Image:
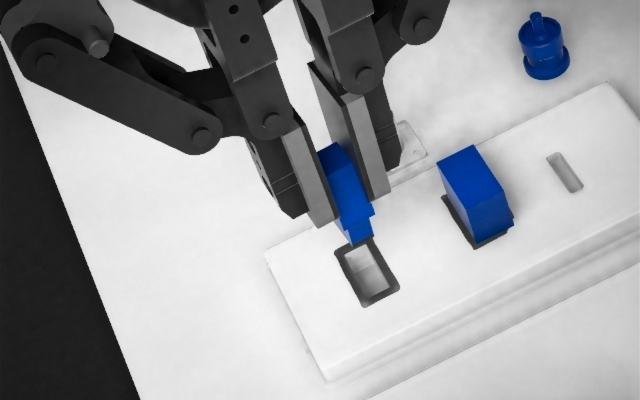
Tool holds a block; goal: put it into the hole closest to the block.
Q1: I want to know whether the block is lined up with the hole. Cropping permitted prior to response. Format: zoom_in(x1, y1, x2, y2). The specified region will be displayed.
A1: zoom_in(250, 150, 440, 340)
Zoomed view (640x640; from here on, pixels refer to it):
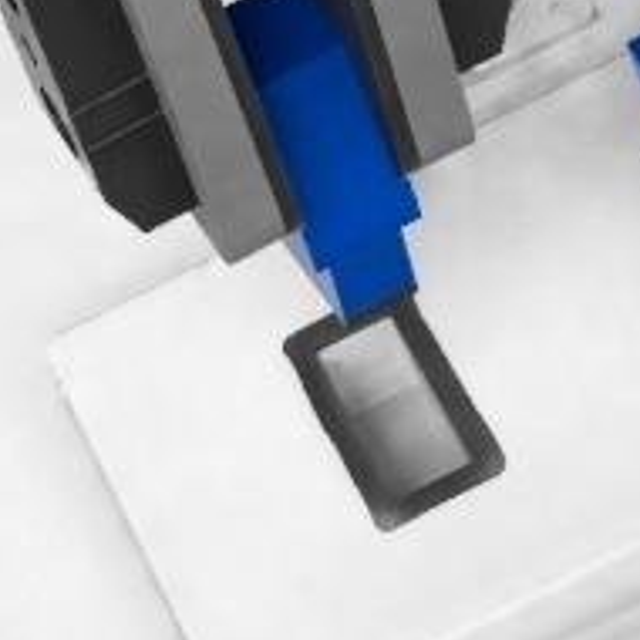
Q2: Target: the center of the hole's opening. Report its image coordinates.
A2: (391,403)
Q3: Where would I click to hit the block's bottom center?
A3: (332,242)
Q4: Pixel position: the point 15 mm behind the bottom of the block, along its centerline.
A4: (296,124)
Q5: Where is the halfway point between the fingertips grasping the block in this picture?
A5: (284,81)
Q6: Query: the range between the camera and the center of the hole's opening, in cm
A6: 49.3 cm
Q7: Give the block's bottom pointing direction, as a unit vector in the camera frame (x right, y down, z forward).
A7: [0.20, 0.65, 0.73]
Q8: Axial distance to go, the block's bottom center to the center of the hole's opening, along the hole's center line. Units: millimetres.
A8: 23 mm
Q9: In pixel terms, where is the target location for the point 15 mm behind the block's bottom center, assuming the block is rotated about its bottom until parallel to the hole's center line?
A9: (284,129)
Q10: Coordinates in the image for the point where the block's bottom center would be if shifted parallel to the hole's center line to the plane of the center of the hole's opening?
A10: (401,407)
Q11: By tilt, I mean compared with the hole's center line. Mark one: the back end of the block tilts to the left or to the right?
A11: right
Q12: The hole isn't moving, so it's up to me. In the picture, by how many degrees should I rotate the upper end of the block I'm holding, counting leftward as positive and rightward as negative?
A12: 4°
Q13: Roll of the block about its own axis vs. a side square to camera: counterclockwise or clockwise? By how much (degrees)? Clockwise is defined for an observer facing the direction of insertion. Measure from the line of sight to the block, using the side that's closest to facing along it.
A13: Counterclockwise, 16 degrees
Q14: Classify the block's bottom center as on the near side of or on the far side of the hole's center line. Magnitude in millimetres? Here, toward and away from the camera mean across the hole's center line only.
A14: Near side, 1 mm
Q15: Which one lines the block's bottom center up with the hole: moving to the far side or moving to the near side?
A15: Far side
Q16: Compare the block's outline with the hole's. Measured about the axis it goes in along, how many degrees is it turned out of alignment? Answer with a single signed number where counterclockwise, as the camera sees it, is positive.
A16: +6 degrees
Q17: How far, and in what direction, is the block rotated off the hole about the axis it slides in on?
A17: 6 degrees counterclockwise
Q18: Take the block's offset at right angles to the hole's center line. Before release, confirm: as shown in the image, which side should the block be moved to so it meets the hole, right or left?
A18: Left
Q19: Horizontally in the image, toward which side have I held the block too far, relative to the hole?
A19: The right.
